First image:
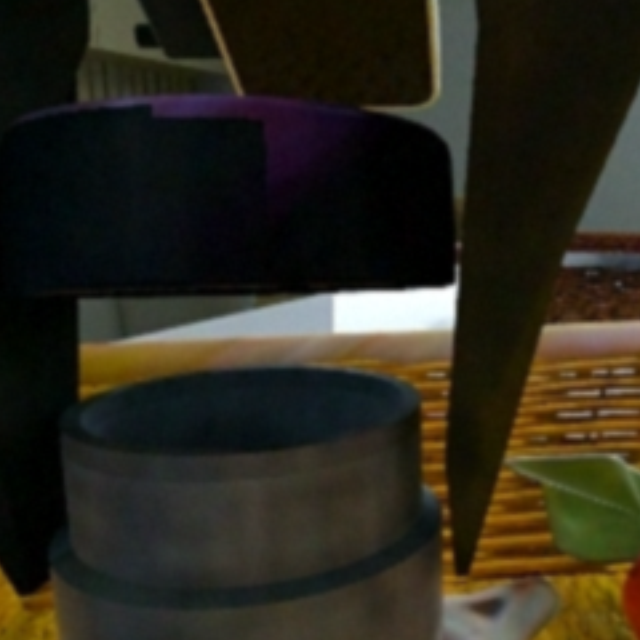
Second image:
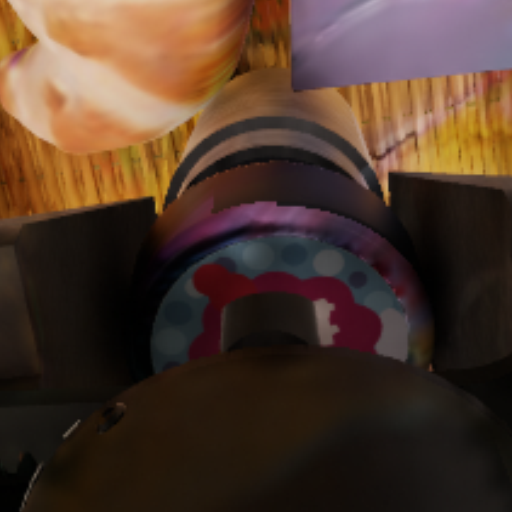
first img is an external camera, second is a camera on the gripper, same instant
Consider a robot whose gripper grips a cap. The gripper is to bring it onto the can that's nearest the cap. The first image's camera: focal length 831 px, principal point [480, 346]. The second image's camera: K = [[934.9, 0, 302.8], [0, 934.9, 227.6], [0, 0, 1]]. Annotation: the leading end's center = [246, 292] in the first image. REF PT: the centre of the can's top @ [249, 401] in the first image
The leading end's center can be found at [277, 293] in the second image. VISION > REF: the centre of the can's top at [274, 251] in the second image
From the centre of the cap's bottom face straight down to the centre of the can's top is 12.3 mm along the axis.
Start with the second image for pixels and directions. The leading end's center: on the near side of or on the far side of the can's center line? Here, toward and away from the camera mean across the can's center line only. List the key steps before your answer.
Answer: The second image: leading end at [277, 293], can at [274, 251]
The first image: leading end at [246, 292], can at [249, 401]
Let g be the gap along the axis, d the offset away from the second image's camera, and s the offset to the right in the second image
s ≈ 0.8 mm
In the second image it looks 7.2 mm out along the axis: 0.35 g + 0.94 d - 0.01 s = 7.2
In the first image it looks 12.7 mm out along the axis: 0.97 g + 0.23 d + 0.09 s = 12.7
Solving: g = 12.3 mm, d = 3.1 mm
So: Far side

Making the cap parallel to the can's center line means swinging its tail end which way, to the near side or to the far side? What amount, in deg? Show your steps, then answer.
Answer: If it were straight, the cap would be seen about 23° from end-on
It's seen about 31° from end-on
Its tail end leans 31 - 23 = 8° to the far side, so its leading end points to the near side
So: Near side, 8 degrees
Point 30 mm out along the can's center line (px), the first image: [234, 135]
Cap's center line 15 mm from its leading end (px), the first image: [241, 163]
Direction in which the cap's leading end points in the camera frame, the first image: [0.03, 1.00, 0.05]
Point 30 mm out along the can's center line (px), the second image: [272, 319]
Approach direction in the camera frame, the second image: [-0.02, -0.32, 0.95]
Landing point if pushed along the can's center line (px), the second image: [278, 267]
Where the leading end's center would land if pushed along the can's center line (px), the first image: [252, 394]

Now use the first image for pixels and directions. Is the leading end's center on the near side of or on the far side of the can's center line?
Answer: Far side

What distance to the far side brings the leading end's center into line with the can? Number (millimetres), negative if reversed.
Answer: -3.2
